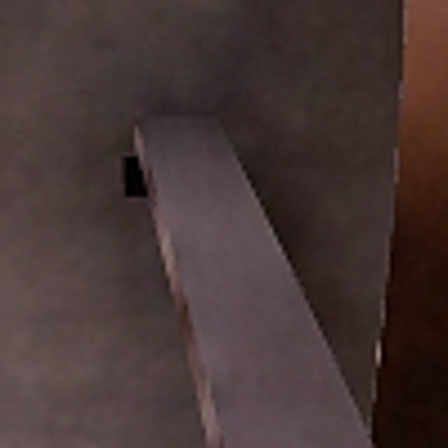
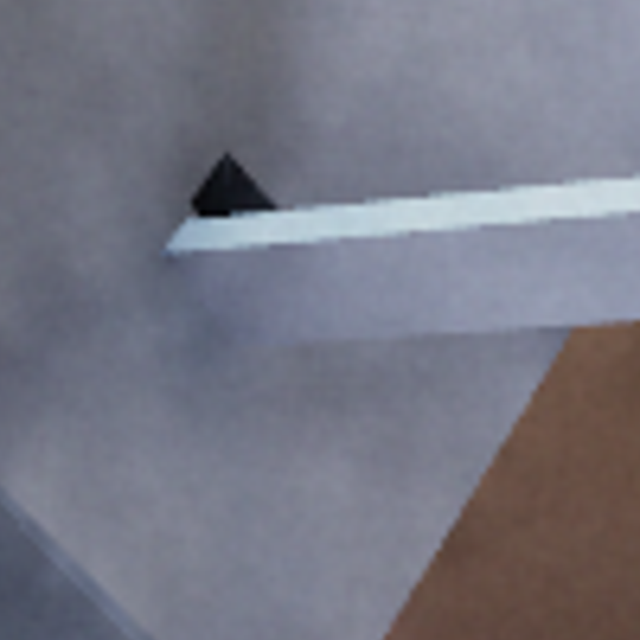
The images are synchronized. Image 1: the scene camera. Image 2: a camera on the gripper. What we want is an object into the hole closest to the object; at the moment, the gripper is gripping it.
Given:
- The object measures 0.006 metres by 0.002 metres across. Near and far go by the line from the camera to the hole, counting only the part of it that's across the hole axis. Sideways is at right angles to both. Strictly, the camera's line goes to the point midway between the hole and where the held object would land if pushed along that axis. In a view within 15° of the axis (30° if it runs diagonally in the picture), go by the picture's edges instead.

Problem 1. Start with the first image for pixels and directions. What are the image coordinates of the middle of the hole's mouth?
(171, 174)
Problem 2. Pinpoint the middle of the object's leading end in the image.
(176, 131)
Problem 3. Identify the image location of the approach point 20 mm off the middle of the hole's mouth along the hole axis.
(209, 299)
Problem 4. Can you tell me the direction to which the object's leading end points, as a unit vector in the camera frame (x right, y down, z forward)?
[0.03, -0.35, 0.94]
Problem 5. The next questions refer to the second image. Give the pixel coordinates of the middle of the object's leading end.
(213, 284)
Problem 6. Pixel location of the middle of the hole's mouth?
(255, 229)
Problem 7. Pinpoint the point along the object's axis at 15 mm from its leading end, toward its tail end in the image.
(434, 266)
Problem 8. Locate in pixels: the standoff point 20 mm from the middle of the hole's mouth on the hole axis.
(558, 196)
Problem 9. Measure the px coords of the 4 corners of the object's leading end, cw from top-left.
(187, 220), (264, 314), (239, 347), (161, 253)
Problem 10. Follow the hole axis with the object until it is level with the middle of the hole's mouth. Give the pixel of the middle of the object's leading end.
(210, 284)
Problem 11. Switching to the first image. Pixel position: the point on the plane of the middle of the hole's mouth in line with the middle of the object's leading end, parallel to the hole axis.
(175, 130)
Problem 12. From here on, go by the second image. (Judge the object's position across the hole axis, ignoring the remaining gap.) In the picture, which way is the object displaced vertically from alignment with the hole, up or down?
Down
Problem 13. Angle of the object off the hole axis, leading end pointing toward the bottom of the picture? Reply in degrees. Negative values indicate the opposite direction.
-0.6
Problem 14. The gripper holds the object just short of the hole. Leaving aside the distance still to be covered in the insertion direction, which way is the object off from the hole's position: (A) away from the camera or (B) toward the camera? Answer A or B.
B
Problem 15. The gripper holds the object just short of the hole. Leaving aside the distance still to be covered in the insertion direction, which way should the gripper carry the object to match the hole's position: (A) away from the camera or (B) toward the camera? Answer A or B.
A
